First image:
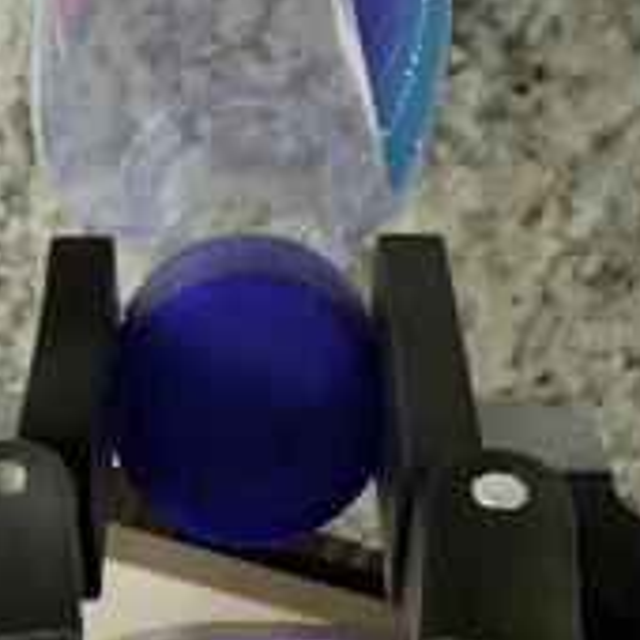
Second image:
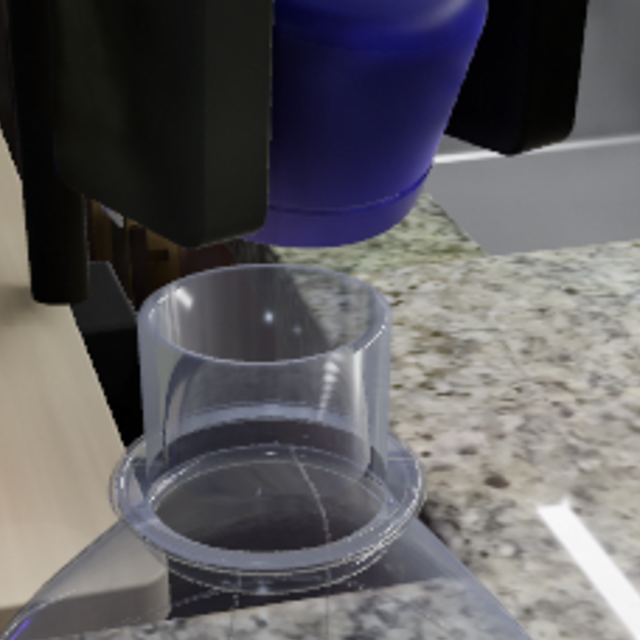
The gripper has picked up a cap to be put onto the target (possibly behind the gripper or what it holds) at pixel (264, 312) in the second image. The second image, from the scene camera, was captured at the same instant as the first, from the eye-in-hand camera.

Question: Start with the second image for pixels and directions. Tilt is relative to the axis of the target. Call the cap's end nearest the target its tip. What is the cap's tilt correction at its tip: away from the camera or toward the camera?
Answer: The tip needs 18° toward the camera.

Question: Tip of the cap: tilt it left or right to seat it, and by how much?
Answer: Right by 14°
